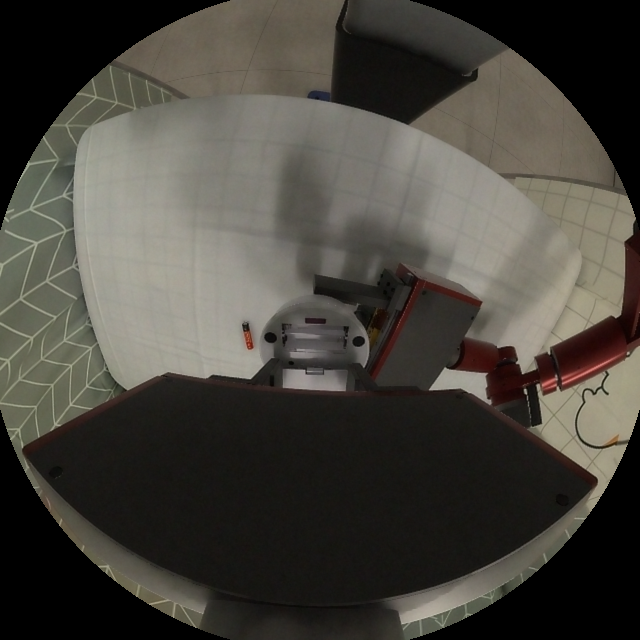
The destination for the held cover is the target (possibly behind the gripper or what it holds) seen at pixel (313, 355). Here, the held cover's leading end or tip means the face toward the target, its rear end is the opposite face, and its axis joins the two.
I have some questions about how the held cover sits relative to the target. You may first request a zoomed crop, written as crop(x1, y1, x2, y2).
crop(200, 230, 390, 420)
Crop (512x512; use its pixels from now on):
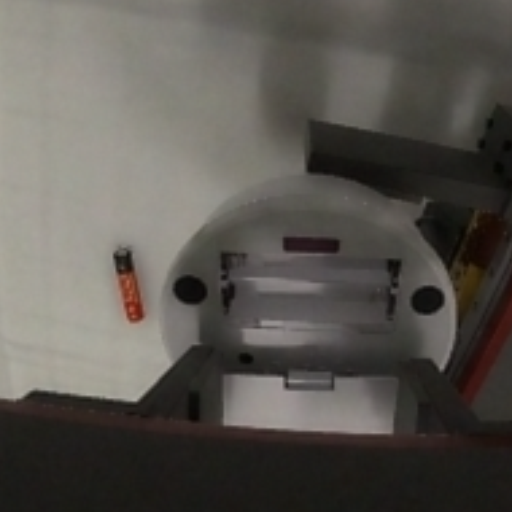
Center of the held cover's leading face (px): (310, 373)
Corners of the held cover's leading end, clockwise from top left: (289, 369), (331, 370), (330, 378), (289, 377)
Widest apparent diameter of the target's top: 298 px
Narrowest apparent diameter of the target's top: 233 px
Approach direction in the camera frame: [0.01, -0.51, 0.86]
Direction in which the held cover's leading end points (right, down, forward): [0.02, -0.31, 0.95]
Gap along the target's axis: 5 mm
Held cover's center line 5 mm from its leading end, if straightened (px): (309, 385)
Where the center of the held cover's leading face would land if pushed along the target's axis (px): (310, 362)
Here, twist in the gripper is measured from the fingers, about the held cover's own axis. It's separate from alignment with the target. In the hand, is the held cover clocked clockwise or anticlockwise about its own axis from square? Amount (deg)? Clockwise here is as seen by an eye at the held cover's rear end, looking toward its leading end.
Anticlockwise, 3°
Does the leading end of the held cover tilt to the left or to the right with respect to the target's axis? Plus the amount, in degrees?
Right, 1°
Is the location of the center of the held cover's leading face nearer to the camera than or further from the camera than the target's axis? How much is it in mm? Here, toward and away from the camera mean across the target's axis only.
Further, 9 mm
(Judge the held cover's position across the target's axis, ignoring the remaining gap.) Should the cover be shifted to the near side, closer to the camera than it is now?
Yes
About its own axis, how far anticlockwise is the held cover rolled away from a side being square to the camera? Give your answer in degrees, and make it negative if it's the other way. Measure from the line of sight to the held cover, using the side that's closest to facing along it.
3
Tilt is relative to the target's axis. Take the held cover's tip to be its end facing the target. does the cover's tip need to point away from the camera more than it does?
no
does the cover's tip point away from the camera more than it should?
yes
